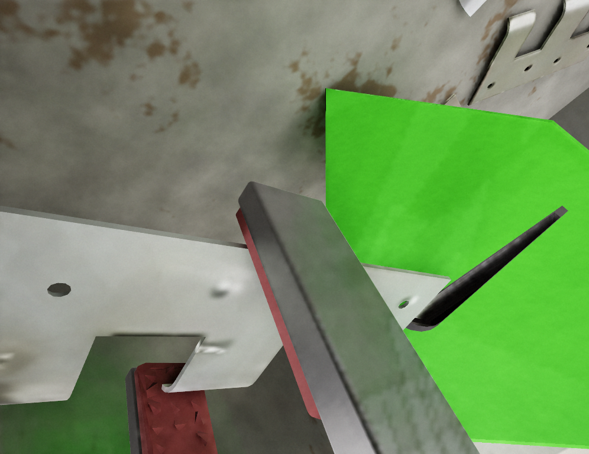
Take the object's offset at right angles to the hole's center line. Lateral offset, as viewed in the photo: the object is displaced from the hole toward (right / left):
Left
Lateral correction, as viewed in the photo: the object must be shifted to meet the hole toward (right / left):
Right
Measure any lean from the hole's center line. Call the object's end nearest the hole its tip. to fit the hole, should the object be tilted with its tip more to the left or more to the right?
left
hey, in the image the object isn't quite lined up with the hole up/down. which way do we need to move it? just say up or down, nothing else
up
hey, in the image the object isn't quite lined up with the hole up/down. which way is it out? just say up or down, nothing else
down
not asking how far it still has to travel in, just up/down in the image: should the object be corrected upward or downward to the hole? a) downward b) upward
b
